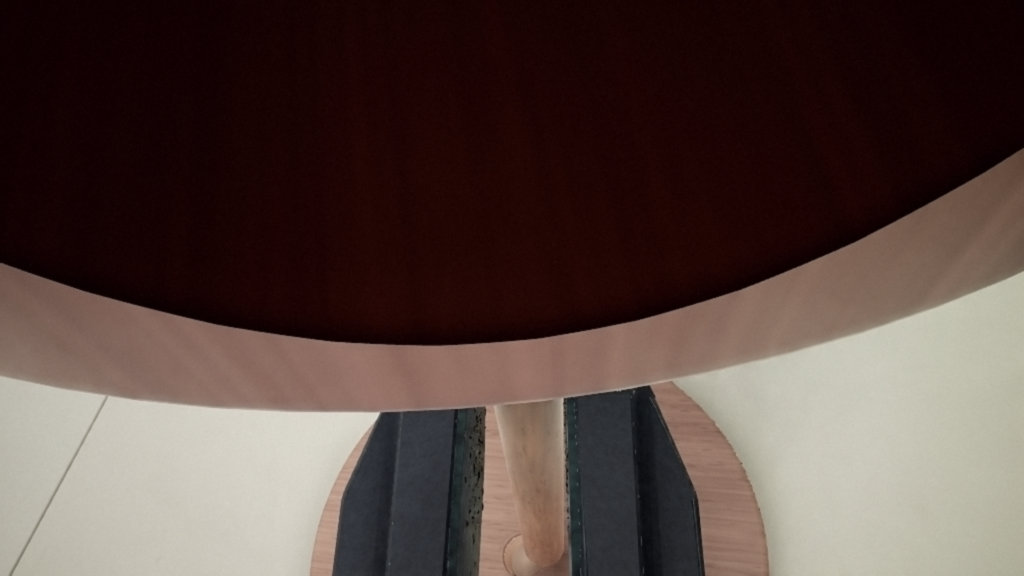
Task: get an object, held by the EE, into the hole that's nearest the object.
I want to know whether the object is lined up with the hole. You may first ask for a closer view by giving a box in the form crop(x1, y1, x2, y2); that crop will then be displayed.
crop(490, 416, 650, 576)
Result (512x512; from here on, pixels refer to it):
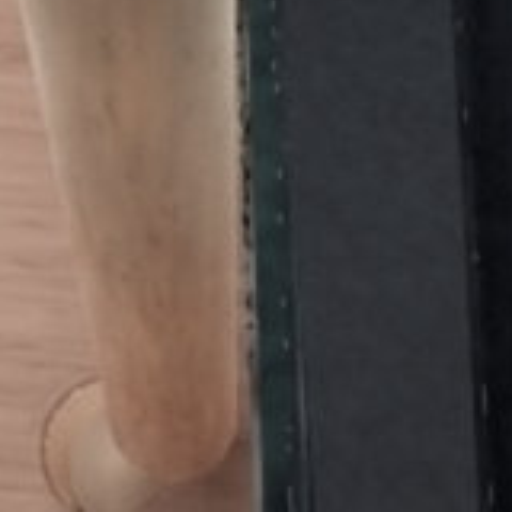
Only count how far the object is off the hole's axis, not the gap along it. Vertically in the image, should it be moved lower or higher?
Lower
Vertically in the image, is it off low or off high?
High
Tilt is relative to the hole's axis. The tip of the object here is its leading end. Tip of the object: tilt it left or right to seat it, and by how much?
Right by 12°
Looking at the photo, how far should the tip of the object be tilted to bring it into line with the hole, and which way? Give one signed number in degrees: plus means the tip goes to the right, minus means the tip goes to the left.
12°
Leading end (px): (173, 417)
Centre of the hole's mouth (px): (106, 445)
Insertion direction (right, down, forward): [0.26, 0.47, 0.85]
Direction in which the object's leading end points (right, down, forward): [0.06, 0.47, 0.88]
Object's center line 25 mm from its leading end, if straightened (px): (107, 357)
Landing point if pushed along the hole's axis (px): (186, 429)
